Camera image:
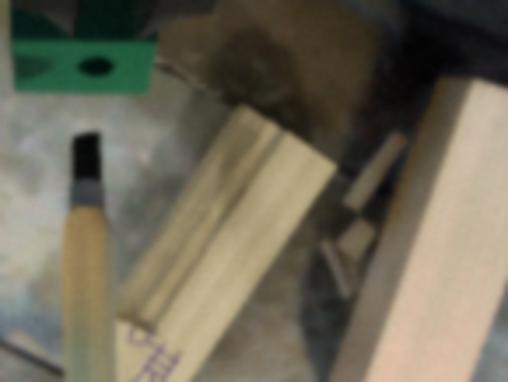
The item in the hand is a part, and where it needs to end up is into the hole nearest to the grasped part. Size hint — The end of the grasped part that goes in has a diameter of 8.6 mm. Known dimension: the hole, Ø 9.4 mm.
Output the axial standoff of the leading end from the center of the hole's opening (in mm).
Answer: 18.4

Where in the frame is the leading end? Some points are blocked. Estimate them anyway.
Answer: (86, 132)

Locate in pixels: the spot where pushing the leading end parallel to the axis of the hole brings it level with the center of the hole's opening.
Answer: (85, 62)

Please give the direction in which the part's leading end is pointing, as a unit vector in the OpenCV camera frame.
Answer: [-0.02, -0.98, 0.19]

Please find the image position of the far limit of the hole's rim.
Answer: (96, 76)

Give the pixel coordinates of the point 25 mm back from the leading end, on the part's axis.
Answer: (88, 231)

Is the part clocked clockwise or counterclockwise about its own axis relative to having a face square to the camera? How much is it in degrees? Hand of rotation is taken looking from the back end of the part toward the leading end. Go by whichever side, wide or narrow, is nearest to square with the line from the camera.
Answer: Unclear from this view: probably between 2° counterclockwise and 48° counterclockwise. A closer look or another angle would help.

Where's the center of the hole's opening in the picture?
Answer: (96, 66)

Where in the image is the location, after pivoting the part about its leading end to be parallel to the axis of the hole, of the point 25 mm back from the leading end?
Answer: (87, 231)

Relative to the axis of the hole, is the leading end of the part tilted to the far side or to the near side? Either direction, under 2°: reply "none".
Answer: none

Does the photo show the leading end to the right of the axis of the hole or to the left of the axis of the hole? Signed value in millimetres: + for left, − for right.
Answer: 2.5

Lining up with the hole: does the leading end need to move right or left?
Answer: Right
